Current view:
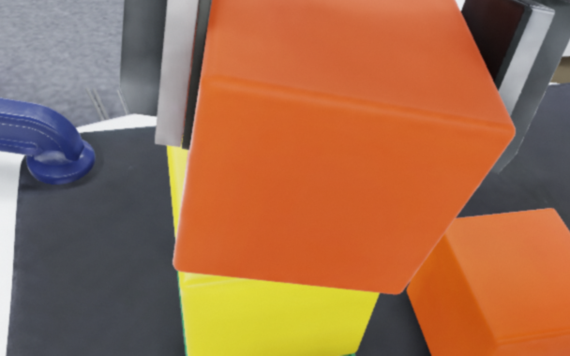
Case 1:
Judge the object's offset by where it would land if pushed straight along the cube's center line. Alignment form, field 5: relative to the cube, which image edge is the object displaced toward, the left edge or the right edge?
Right edge
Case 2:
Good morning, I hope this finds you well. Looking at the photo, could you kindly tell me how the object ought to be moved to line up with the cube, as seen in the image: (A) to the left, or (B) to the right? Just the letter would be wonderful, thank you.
A
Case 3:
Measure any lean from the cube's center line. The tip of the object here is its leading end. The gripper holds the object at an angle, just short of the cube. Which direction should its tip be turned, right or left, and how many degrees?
Right, 9 degrees
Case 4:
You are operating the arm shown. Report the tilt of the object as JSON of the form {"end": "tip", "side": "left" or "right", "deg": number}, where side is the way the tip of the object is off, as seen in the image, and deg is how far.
{"end": "tip", "side": "left", "deg": 9}
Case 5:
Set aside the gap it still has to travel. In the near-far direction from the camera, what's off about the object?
It's too near the camera.
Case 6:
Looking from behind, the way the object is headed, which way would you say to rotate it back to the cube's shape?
Counterclockwise.
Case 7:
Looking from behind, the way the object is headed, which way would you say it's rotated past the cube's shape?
Clockwise.
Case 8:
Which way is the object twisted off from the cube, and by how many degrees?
Clockwise, 11°
